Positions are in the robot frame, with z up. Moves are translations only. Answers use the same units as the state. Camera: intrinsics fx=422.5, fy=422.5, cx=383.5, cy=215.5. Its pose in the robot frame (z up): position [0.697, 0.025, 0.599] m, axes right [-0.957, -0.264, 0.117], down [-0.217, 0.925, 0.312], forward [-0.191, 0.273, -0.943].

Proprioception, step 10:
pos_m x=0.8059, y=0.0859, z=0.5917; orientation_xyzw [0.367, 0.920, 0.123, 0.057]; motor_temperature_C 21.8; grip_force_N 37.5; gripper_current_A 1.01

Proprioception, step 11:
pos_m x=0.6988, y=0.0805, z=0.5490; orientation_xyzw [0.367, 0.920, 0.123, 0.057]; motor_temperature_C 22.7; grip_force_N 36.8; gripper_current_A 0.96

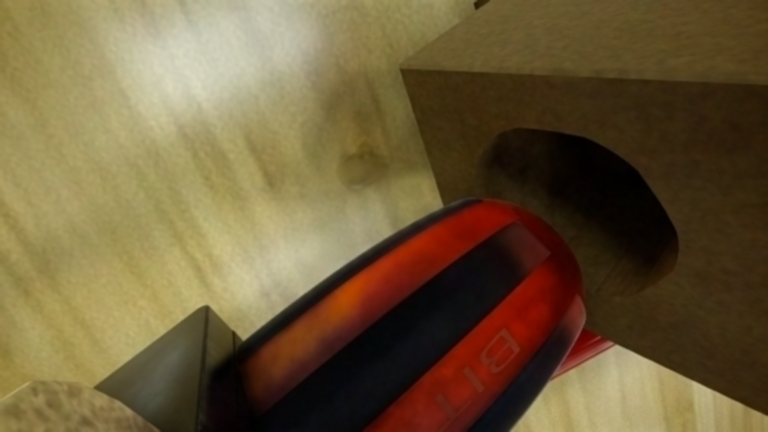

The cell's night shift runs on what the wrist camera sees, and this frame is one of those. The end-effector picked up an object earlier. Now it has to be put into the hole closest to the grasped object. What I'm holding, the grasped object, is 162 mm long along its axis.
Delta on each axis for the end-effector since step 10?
x=-0.1071, y=-0.0054, z=-0.0427
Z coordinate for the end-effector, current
0.5490 m
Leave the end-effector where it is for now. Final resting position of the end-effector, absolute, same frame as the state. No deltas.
x=0.6988, y=0.0805, z=0.5490
